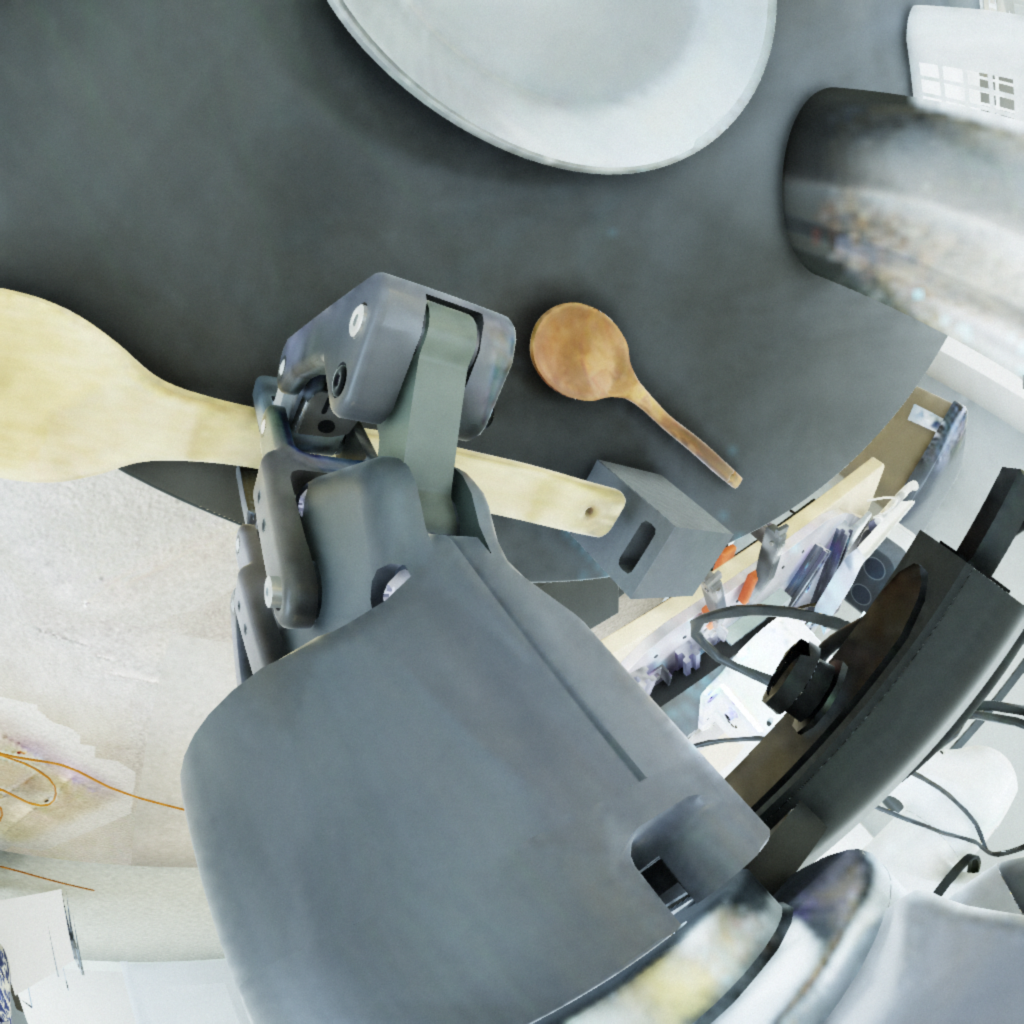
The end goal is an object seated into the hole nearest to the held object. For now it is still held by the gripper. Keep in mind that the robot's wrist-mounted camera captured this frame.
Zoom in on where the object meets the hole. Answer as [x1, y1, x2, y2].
[460, 400, 680, 620]
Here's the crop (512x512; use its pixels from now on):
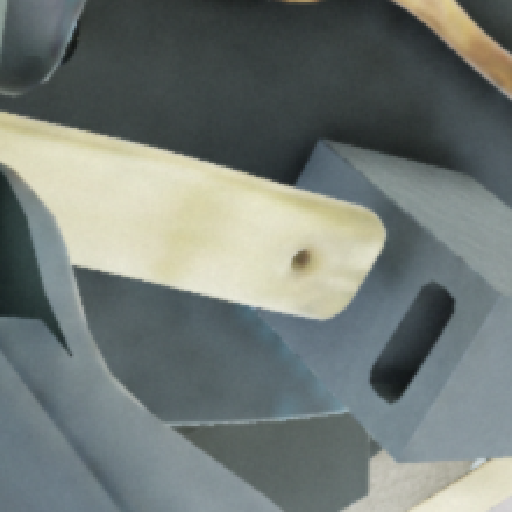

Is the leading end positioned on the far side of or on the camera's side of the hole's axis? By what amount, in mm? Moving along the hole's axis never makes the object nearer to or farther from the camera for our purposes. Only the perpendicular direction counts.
2.9 mm to the far side

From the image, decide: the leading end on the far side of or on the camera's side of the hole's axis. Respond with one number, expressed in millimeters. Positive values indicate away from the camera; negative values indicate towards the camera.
2.9

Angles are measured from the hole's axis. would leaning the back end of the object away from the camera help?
no

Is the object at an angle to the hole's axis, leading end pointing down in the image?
yes

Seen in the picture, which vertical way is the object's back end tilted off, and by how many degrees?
Up, 3°
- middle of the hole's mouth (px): (411, 343)
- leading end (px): (361, 268)
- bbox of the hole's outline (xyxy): [370, 281, 454, 402]
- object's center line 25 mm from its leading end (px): (268, 248)
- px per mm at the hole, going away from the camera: 3.7
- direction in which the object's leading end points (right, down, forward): [0.82, 0.15, 0.55]
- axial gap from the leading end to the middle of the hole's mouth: 15.1 mm
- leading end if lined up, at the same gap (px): (364, 339)
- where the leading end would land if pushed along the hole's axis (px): (407, 274)
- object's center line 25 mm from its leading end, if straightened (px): (274, 257)
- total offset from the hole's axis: 14.4 mm
